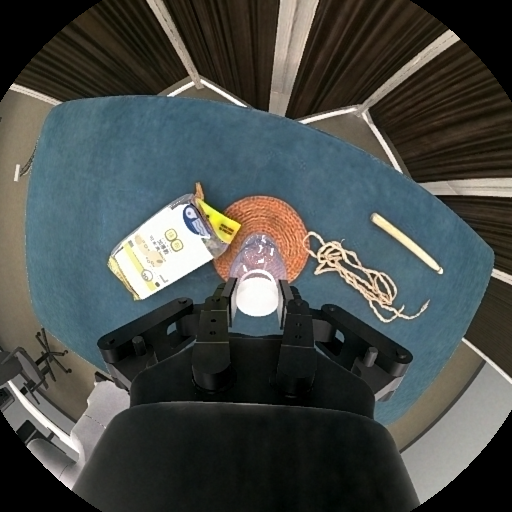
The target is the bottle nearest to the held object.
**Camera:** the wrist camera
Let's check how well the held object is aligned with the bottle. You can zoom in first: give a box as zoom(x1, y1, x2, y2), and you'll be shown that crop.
zoom(200, 230, 300, 330)
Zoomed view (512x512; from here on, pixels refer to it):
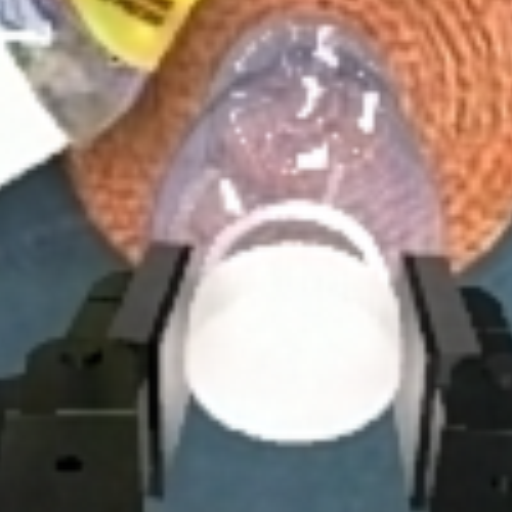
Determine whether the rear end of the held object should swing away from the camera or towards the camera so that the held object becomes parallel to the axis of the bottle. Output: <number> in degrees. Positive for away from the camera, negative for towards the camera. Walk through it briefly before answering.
If it were straight, the held object would be seen about 24° from end-on
It's seen about 44° from end-on
Its rear end leans 44 - 24 = 20° away from the camera, so its leading end points towards the camera
=> -20
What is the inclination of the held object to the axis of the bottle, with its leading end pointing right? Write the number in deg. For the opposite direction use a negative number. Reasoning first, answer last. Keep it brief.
Leading end at x=295, y=323
10 mm back along its center line: x=292, y=372
If it were straight, that would be at x=294, y=351
The difference has a component of 0.5 px left
At about 7.13 px/mm, that's 0.5 / 7.13 = 0.1 mm
Its rear end leans asin(0.1 / 10) = 1° that way, so its leading end points right
=> 1
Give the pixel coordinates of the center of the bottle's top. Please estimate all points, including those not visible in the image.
x=294, y=294
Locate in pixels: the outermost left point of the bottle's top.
x=196, y=290
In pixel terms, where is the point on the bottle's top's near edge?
x=297, y=200
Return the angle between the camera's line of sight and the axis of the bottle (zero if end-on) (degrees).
22
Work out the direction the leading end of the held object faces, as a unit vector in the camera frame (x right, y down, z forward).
[0.04, -0.56, 0.83]
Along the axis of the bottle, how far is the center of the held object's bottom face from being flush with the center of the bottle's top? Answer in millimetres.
11.5 mm
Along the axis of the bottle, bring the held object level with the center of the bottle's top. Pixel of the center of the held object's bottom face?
x=296, y=294
